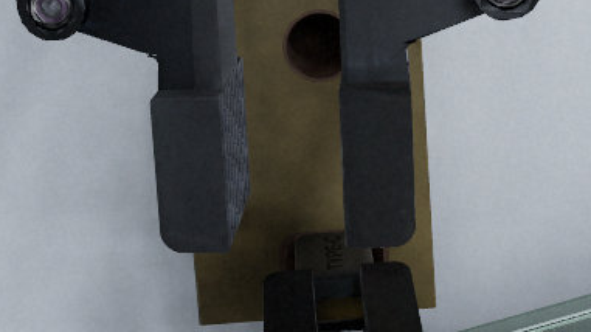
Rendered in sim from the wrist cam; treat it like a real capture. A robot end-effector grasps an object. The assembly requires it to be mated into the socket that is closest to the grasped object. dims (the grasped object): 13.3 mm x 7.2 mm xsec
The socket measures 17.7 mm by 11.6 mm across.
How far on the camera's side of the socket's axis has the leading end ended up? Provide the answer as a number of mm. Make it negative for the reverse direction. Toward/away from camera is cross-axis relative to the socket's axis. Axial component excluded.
+3

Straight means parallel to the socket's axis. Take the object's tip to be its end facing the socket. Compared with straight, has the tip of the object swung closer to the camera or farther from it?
closer

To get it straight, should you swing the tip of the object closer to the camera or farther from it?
farther

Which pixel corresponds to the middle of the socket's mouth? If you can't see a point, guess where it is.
[334, 264]

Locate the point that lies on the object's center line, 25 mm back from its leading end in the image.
[340, 322]

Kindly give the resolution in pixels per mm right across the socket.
5.6

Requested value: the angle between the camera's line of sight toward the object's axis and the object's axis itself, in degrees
26°

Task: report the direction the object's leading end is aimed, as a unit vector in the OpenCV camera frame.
[-0.03, -0.21, 0.98]
